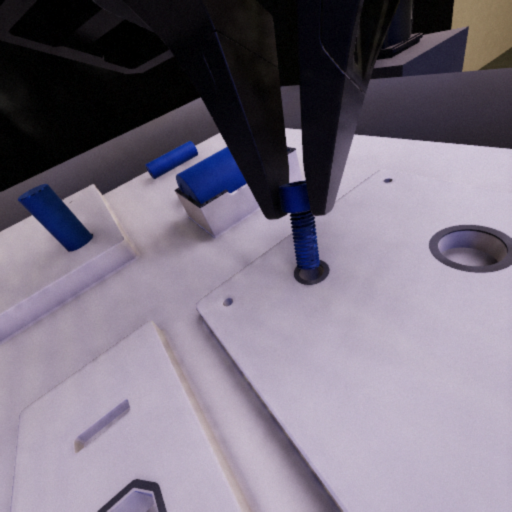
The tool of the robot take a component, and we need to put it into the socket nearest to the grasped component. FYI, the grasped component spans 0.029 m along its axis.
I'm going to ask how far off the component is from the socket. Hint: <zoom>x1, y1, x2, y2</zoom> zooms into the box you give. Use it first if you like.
<zoom>220, 160, 370, 310</zoom>
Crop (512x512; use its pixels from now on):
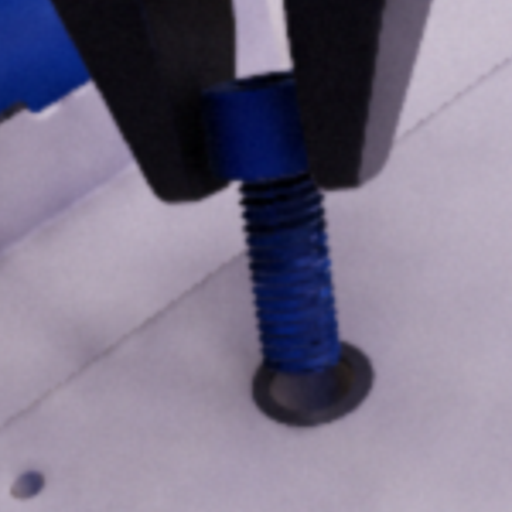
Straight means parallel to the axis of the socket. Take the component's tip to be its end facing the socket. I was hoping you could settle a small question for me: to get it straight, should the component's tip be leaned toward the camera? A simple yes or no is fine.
No
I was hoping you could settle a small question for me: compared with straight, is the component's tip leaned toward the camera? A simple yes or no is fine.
Yes
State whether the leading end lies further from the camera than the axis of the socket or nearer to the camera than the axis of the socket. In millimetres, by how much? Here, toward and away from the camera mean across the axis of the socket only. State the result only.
0.2 mm further
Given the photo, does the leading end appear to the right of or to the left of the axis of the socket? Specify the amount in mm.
0.5 mm left
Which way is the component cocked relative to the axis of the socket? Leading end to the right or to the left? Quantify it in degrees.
6 degrees left
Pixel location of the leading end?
[301, 360]
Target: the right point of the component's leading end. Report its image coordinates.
[341, 355]
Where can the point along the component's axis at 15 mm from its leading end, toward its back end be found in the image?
[283, 219]
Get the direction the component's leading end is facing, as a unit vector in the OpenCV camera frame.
[0.18, 0.93, 0.33]
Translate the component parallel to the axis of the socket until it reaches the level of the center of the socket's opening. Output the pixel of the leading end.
[306, 380]
